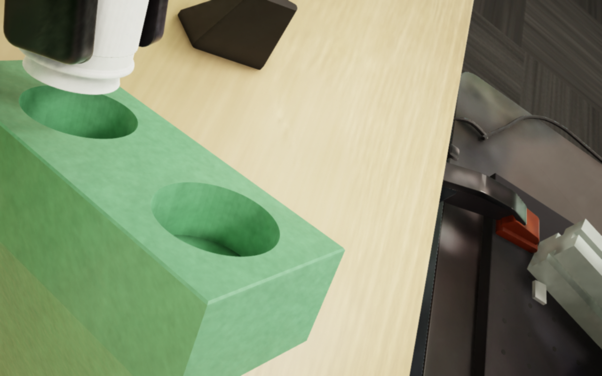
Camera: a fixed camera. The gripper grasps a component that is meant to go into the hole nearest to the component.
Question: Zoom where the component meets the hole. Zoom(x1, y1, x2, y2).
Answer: zoom(0, 30, 220, 250)
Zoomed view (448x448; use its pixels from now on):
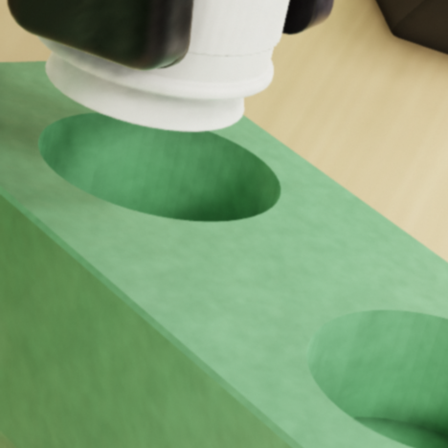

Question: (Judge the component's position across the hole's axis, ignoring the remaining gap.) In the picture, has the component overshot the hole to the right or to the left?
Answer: It has overshot to the left.

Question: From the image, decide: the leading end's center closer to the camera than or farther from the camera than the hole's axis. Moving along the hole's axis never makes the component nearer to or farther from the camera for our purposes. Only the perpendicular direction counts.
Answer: closer
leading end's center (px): x=146, y=88
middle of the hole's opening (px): x=163, y=164
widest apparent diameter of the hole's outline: 247 px
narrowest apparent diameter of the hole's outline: 96 px
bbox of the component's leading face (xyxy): [46, 48, 243, 132]
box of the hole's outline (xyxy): [38, 112, 280, 221]
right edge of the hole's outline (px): x=280, y=190
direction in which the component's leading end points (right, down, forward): [-0.32, 0.85, 0.42]
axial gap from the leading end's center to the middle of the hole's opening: 14 mm
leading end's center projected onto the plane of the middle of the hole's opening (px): x=127, y=184
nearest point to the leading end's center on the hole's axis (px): x=183, y=72
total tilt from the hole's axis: 0°
